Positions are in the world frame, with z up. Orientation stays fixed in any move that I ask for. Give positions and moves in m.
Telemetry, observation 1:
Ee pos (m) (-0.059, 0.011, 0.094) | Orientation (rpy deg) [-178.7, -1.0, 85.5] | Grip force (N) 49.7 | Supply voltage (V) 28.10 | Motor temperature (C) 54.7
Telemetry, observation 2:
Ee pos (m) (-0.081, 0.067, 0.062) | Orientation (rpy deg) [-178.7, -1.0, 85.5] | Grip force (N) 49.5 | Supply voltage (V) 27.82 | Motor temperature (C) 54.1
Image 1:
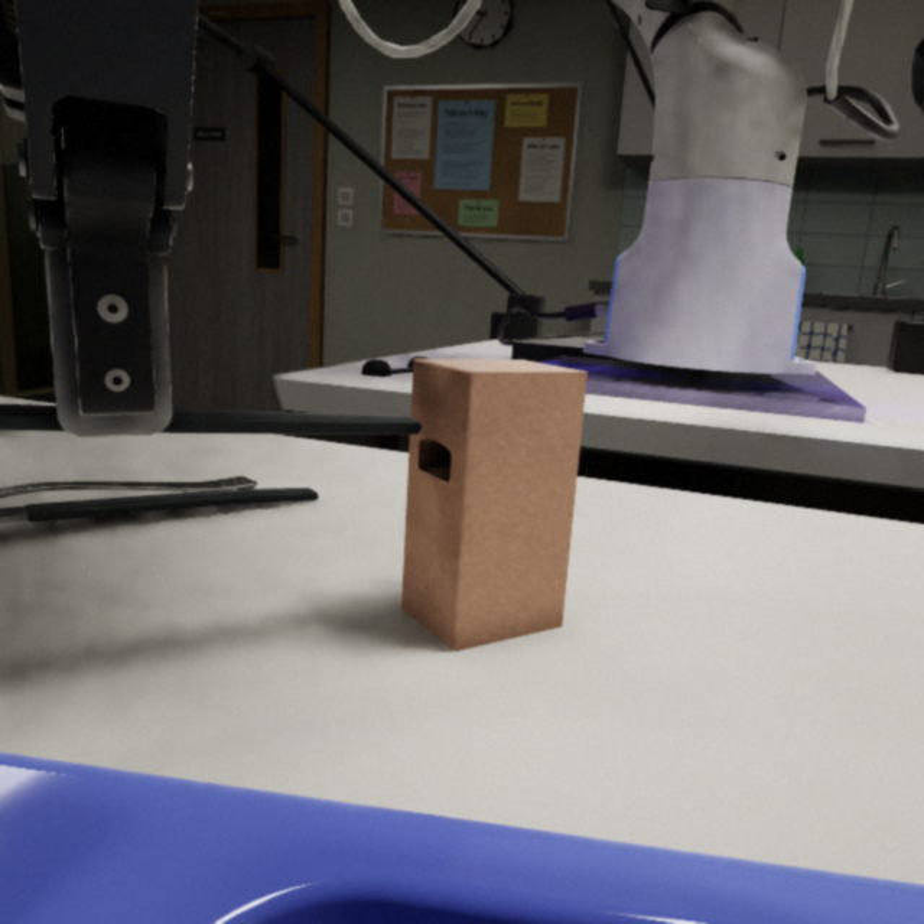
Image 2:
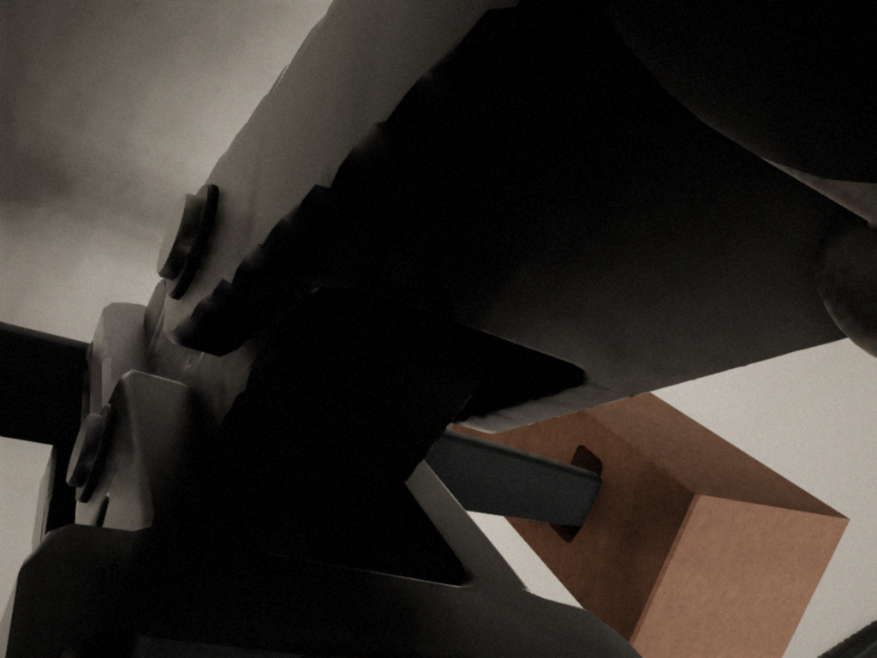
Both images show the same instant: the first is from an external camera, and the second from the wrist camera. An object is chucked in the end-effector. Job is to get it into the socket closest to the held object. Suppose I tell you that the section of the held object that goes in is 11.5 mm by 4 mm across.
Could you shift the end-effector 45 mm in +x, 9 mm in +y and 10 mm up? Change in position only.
(0.045, 0.009, 0.010)
